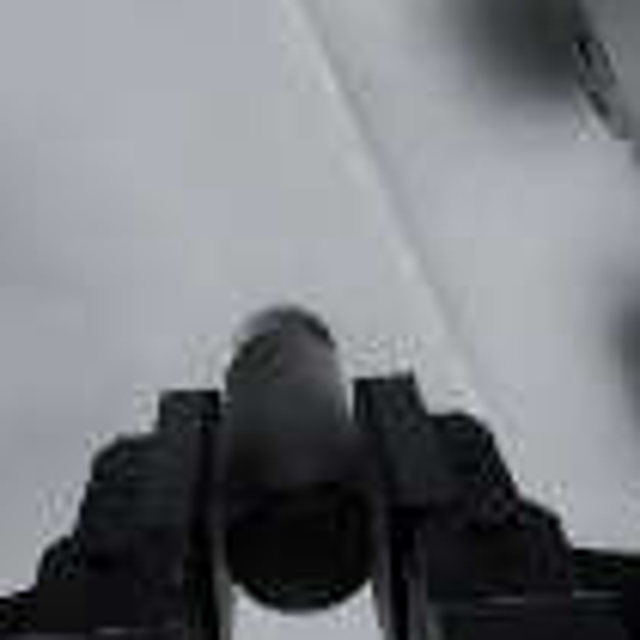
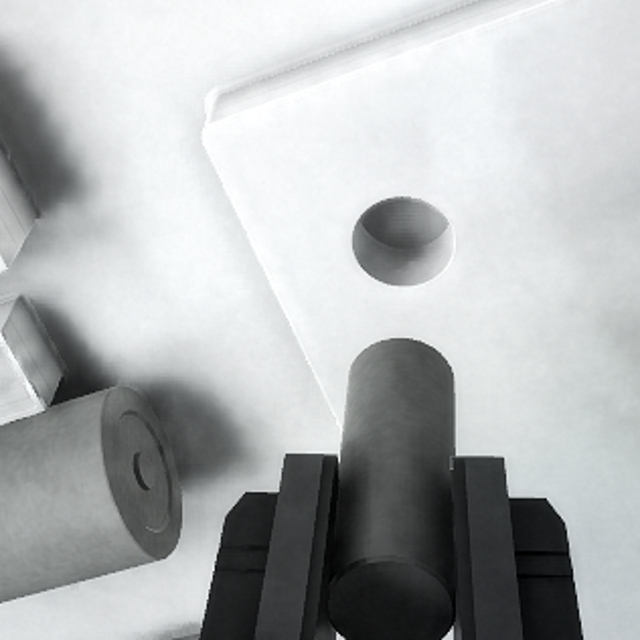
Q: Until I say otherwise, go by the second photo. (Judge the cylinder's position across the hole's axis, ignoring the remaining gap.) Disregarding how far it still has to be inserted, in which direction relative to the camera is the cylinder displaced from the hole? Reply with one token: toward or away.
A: away

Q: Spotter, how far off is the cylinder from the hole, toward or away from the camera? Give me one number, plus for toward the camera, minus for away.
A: -7 mm

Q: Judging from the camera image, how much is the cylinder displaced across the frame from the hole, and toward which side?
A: 1 mm toward the right

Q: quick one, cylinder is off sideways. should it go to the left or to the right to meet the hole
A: to the left
